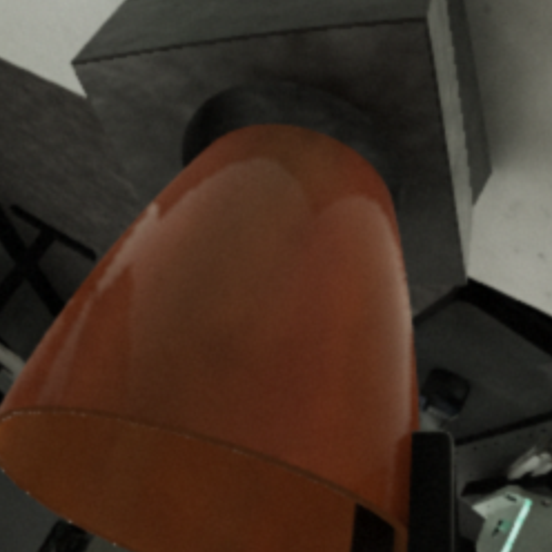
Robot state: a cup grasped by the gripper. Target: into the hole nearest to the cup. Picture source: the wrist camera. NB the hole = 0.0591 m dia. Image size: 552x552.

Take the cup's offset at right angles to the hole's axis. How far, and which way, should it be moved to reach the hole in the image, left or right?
2.8 mm left
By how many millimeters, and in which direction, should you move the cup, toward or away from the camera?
5.5 mm away from the camera
